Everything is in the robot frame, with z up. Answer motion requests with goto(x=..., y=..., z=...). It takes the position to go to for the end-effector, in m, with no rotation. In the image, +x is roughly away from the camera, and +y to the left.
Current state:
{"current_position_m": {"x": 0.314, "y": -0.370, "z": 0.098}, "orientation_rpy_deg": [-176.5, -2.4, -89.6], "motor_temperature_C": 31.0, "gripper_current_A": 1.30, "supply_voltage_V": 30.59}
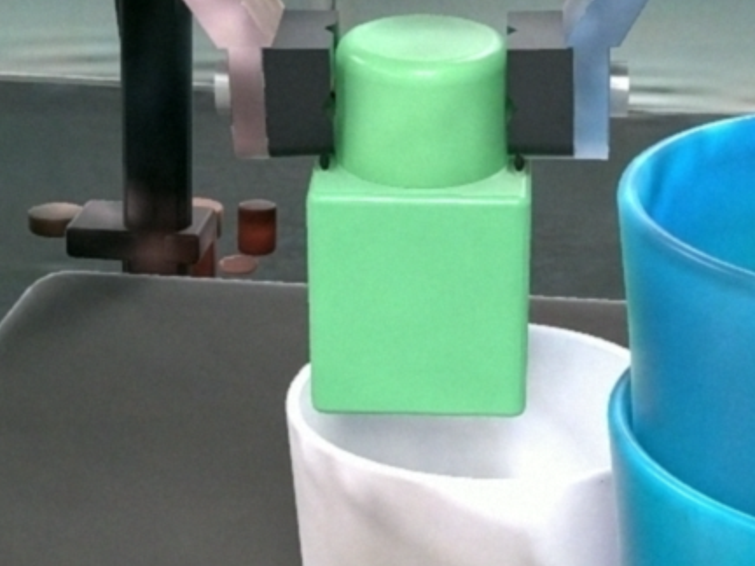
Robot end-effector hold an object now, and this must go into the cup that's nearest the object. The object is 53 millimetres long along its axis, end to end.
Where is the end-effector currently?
{"x": 0.314, "y": -0.370, "z": 0.098}
